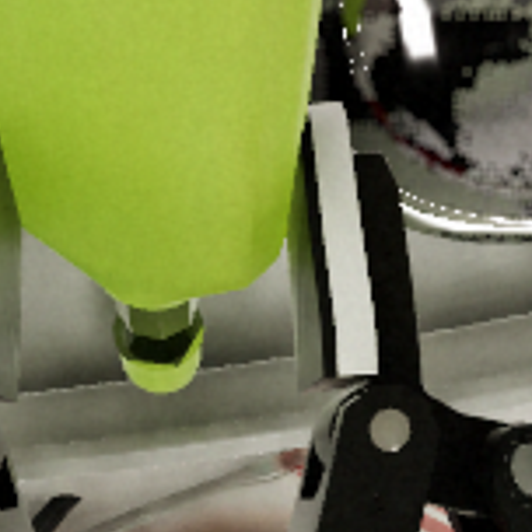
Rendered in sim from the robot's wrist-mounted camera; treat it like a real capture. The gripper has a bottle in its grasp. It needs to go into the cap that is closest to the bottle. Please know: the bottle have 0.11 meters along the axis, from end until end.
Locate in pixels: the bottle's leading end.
(157, 304)
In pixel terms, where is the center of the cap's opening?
(158, 329)
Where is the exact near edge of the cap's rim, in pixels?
(162, 363)
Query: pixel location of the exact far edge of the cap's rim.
(154, 295)
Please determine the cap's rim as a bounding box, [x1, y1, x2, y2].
[121, 296, 195, 363]
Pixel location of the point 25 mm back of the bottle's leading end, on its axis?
(151, 219)
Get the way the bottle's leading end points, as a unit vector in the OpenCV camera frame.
[0.01, 0.62, 0.79]
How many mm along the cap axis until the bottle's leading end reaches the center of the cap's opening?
29.9 mm
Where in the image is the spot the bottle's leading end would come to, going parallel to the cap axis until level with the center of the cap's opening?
(163, 365)
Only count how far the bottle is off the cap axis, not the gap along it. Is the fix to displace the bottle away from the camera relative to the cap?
Yes
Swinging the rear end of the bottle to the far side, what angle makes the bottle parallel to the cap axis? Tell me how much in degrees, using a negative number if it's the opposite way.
-5.8
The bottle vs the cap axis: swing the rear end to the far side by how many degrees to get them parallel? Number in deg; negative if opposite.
-5.8
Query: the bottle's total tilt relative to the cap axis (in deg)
5.9
